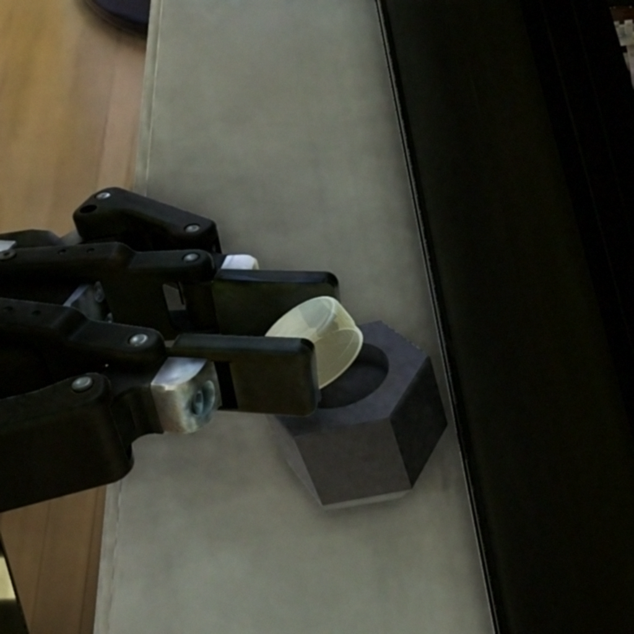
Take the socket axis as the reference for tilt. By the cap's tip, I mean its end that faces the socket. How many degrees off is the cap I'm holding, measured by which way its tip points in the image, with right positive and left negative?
16°
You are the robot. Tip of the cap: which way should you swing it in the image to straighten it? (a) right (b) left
b
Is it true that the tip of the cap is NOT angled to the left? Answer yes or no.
yes
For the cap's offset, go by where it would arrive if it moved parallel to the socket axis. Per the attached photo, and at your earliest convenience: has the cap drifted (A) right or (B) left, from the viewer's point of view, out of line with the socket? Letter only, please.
B
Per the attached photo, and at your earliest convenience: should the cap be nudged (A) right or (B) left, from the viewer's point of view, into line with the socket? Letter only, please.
A
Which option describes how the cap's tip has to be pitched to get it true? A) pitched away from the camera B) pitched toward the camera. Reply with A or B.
A
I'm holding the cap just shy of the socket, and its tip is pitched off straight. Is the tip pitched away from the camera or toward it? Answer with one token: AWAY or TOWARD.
TOWARD
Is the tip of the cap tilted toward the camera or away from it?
toward
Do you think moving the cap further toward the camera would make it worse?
Yes
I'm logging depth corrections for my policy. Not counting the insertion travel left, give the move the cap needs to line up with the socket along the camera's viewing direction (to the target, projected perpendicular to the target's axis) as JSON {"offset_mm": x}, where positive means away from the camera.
{"offset_mm": 2.1}
